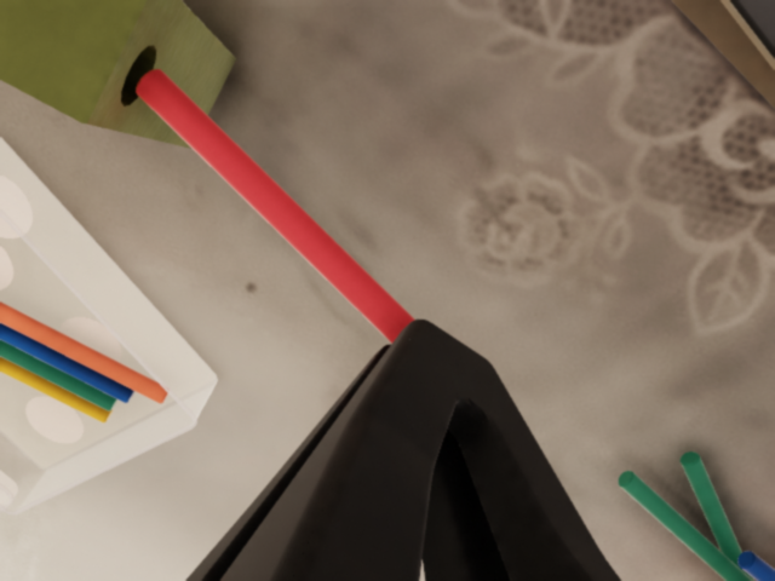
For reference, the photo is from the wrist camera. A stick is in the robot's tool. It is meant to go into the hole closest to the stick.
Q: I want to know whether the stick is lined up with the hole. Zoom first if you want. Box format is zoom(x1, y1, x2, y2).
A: zoom(70, 0, 340, 270)
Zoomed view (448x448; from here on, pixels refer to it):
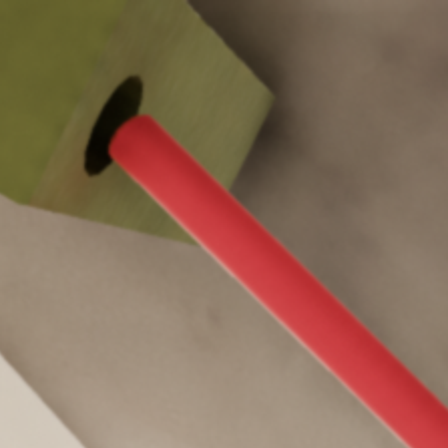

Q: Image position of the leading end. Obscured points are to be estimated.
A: (127, 132)

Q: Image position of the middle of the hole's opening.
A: (114, 126)

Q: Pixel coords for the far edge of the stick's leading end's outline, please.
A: (136, 138)

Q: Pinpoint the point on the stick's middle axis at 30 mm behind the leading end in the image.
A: (379, 380)

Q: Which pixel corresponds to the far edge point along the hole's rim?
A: (129, 134)

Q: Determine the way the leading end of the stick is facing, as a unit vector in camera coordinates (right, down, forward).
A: [-0.71, -0.70, -0.05]

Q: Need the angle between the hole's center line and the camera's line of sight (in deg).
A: 73°

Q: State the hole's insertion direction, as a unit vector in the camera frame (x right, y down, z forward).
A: [-0.88, -0.47, -0.10]

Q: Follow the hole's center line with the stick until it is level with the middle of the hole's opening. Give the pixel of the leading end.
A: (113, 124)

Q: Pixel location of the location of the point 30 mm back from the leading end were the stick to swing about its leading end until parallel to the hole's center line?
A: (438, 301)

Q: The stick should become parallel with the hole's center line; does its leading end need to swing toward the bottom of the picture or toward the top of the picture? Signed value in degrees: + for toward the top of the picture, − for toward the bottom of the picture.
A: -16

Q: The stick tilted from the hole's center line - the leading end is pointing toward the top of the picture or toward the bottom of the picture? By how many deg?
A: up, 16°

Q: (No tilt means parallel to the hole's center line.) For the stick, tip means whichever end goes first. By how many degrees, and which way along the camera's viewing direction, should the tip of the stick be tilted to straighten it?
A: 4° toward the camera

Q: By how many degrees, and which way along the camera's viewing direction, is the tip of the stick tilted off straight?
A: 4° away from the camera
